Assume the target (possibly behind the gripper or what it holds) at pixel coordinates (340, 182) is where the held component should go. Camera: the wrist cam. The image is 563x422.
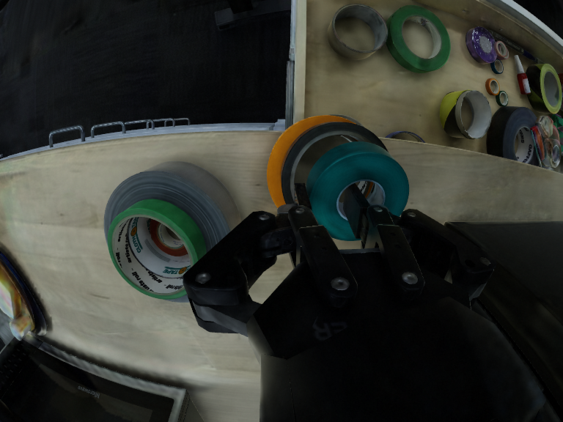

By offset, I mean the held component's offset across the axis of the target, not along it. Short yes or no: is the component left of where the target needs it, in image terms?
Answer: No
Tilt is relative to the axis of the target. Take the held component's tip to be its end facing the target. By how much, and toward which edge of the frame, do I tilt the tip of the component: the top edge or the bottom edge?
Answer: 15° toward the bottom edge
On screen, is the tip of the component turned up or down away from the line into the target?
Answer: up
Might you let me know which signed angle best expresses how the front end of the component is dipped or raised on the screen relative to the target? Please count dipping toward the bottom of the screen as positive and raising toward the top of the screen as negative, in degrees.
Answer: -15°
